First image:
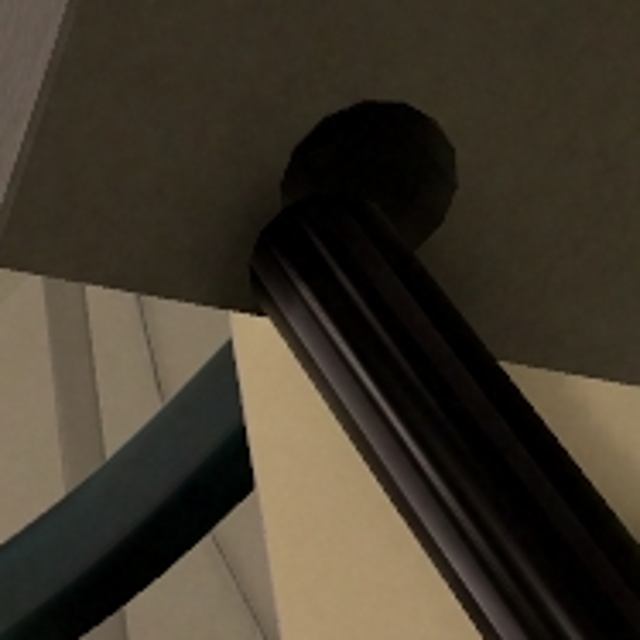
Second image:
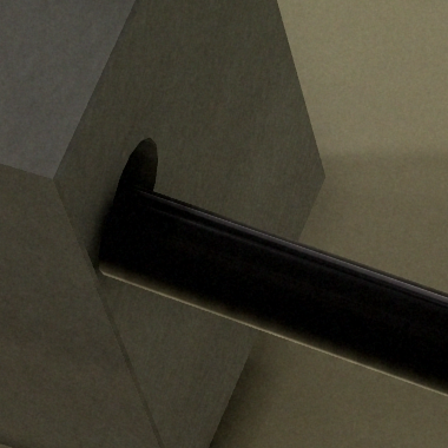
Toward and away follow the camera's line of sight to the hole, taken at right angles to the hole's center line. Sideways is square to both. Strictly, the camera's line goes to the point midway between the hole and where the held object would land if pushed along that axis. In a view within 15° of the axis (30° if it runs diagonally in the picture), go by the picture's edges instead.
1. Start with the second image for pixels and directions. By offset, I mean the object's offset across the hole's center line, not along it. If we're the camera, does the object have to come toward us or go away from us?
away from us
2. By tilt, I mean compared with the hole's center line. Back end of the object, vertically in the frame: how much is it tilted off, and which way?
2°, down
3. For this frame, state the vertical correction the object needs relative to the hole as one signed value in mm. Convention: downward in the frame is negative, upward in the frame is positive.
+5.0 mm
